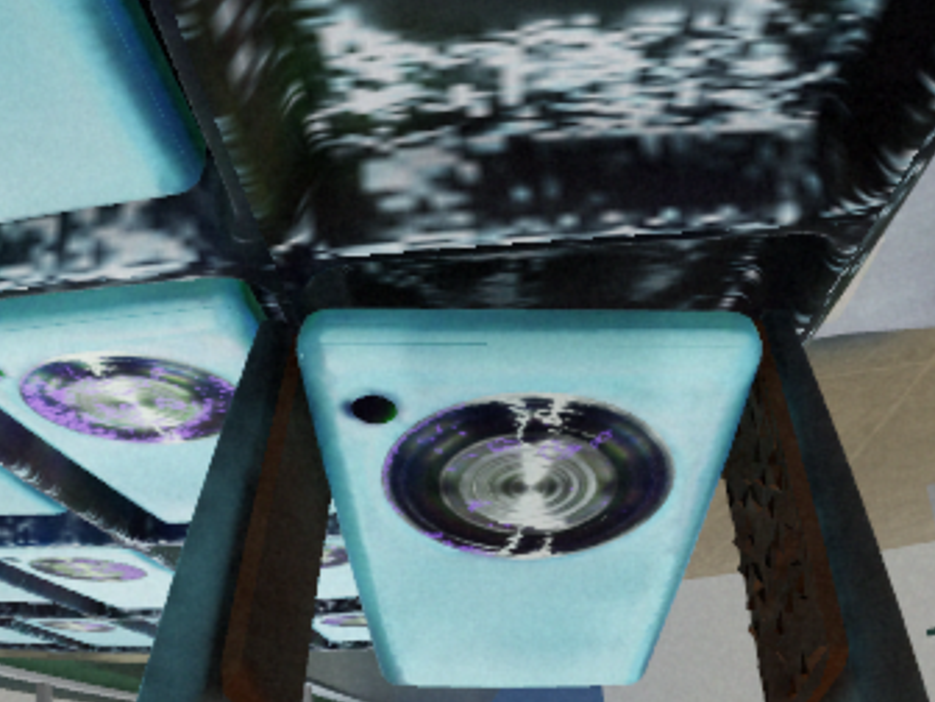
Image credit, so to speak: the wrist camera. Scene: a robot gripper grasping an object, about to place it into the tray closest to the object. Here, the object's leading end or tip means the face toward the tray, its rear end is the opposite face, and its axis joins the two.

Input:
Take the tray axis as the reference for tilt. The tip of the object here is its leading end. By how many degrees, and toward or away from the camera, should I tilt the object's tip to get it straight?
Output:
18 degrees, toward the camera.

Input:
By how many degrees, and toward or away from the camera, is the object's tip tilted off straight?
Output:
18 degrees, away from the camera.

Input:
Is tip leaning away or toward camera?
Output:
away

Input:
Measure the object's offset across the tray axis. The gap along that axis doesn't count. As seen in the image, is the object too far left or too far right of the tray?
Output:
Too far left

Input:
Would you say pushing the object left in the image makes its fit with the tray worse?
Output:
Yes

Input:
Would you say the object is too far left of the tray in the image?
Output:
Yes

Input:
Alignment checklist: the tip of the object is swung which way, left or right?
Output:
right

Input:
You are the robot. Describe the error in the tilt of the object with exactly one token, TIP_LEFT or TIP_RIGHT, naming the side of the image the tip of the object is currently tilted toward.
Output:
TIP_RIGHT

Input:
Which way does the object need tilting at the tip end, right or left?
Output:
Left

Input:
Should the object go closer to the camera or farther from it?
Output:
Farther

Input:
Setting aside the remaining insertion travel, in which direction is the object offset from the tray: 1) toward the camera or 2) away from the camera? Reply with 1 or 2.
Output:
1
